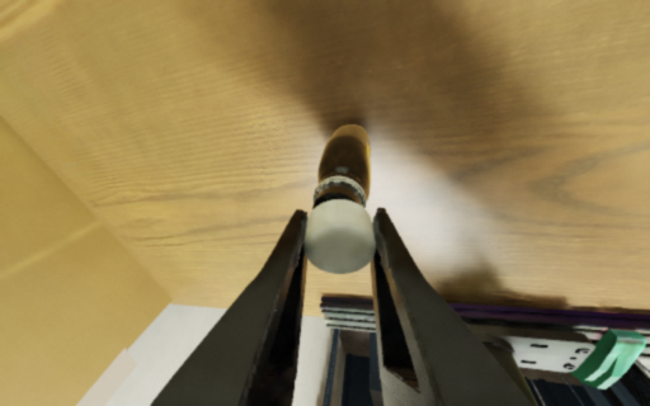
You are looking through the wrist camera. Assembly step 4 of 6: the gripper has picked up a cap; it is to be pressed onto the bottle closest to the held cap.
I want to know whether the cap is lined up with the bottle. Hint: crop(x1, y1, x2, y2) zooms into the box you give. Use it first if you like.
crop(250, 150, 380, 280)
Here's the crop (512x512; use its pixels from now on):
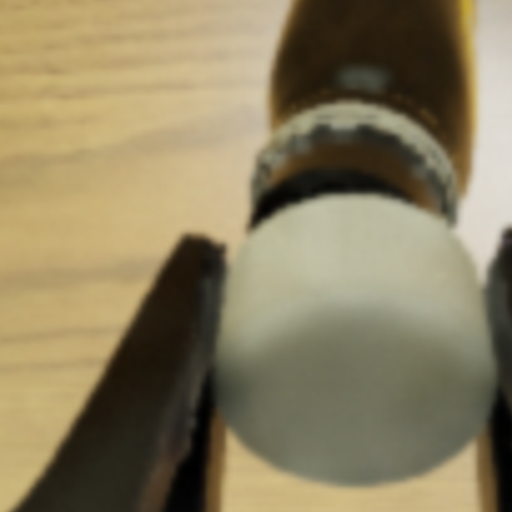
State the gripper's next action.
Swing the cap's tail end 8° to the left, pivoting on its leading end. Shift the cap 2.9 mm to the left. Then slide it straight on.
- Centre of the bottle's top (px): (338, 253)
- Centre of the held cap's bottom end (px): (351, 300)
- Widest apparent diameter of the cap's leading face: 255 px
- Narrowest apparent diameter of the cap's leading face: 197 px
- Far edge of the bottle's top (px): (322, 324)
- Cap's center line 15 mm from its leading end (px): (353, 394)
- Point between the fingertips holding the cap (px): (350, 255)
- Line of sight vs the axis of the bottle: 36°
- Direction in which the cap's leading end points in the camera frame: [0.05, -0.54, 0.84]
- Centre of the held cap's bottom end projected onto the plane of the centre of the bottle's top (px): (361, 258)
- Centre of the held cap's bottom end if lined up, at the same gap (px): (327, 295)
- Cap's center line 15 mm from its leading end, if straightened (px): (331, 391)
